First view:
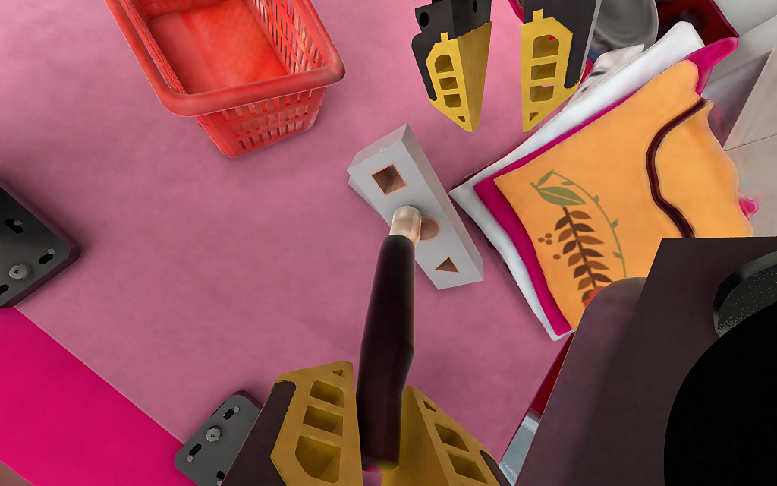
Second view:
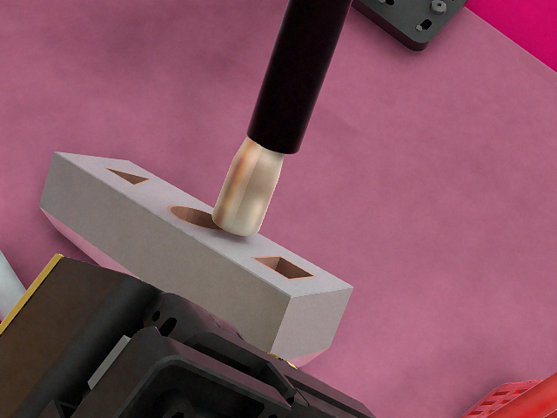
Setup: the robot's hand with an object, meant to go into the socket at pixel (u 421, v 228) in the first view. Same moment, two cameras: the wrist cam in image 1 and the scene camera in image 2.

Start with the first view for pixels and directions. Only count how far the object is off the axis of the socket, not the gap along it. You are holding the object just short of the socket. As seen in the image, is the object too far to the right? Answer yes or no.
No

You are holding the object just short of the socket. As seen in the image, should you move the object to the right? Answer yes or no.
Yes

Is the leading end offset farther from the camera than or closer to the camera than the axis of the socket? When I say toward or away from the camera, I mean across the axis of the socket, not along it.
Closer

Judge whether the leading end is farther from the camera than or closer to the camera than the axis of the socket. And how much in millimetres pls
Closer, 13.7 mm

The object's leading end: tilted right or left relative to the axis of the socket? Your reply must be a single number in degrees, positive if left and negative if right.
4

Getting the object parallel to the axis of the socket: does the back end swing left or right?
Left

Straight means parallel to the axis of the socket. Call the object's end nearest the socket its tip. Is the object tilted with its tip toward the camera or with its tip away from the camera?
It's tilted 12° with its tip away from the camera.

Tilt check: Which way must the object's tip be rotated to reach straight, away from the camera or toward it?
The tip must be rotated 12° toward the camera.
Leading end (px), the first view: (407,217)
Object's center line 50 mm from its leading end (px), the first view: (404,251)
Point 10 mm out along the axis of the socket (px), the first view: (420,236)
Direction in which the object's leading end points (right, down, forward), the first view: [0.10, -0.54, 0.83]
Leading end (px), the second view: (234,224)
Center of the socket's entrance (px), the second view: (199,217)
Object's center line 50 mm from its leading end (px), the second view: (268,126)
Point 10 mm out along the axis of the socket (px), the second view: (205,198)
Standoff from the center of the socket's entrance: 4.9 mm
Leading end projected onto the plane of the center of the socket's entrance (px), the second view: (231,234)
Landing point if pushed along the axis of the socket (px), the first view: (407,214)

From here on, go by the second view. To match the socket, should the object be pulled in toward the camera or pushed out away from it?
Pushed out

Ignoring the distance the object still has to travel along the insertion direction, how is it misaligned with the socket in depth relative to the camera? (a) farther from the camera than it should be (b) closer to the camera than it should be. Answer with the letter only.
b
